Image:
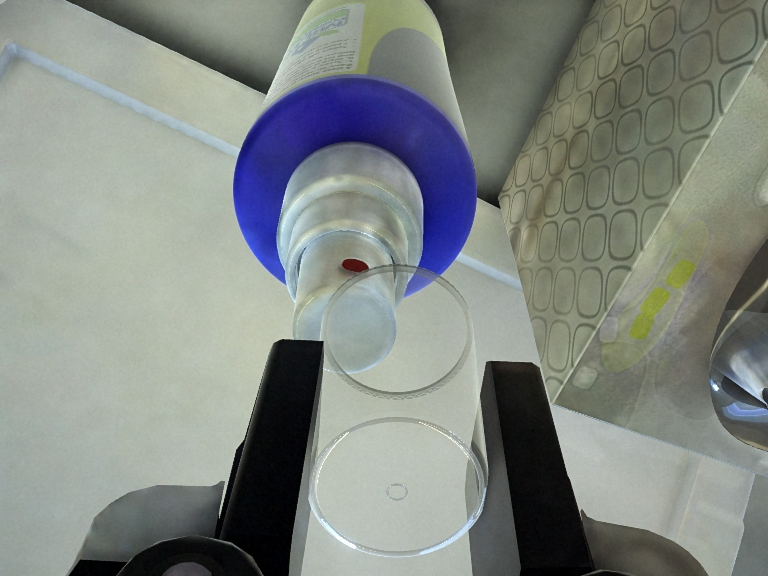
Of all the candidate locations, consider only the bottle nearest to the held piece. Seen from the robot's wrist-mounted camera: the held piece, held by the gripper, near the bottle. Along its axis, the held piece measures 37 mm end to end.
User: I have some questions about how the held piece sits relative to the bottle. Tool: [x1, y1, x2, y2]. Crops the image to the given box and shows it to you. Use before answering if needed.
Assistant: [220, 150, 590, 520]
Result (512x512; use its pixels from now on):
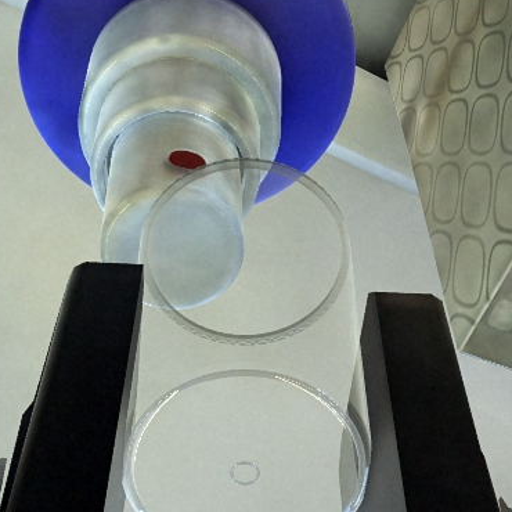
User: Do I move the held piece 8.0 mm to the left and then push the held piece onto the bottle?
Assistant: Yes. It's already straight, so go ahead.
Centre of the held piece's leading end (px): (244, 253)
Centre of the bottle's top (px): (171, 253)
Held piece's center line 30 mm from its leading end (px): (244, 421)
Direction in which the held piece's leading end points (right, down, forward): [0.01, -0.44, 0.90]
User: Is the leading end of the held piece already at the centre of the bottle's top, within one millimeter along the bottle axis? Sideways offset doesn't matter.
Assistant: Yes
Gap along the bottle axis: 0.9 mm
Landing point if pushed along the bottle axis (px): (244, 248)
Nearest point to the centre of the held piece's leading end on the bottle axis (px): (171, 257)
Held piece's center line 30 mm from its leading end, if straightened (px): (246, 429)
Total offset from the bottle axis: 8.1 mm
